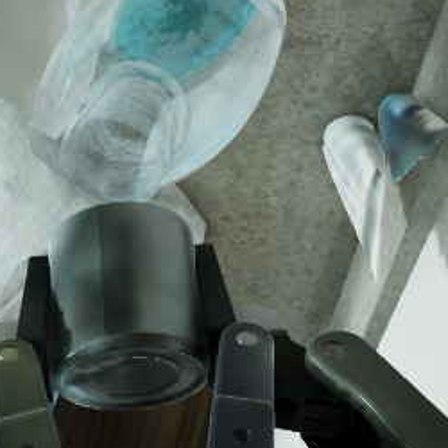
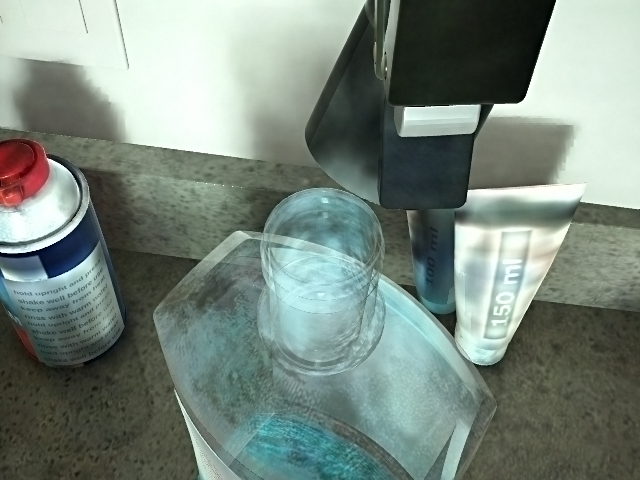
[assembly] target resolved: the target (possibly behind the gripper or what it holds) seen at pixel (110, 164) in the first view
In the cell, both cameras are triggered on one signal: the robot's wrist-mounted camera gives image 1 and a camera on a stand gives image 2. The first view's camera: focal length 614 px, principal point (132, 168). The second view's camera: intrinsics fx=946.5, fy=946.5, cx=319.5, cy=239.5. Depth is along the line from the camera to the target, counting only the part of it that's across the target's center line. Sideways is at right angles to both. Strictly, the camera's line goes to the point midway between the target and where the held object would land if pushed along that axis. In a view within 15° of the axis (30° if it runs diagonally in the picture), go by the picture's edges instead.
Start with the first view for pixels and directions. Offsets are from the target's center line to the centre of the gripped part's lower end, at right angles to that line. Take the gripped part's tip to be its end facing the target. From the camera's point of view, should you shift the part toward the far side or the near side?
The near side

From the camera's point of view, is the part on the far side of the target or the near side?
The far side

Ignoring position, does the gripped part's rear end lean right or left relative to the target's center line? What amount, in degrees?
right, 21°

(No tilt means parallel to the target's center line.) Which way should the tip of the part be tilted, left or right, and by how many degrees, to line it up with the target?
Right, 21 degrees

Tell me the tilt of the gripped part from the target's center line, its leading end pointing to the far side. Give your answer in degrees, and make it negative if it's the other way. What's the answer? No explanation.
-15

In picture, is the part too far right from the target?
Yes
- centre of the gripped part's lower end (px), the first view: (121, 244)
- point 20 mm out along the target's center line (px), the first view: (96, 194)
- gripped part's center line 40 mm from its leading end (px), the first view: (131, 373)
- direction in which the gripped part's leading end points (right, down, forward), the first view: [-0.08, -0.74, 0.67]
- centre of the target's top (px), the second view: (322, 233)
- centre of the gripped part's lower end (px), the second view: (377, 159)
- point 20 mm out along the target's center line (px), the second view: (322, 189)
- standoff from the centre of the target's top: 23.2 mm
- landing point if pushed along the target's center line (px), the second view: (372, 212)
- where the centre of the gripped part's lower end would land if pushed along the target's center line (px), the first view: (135, 206)
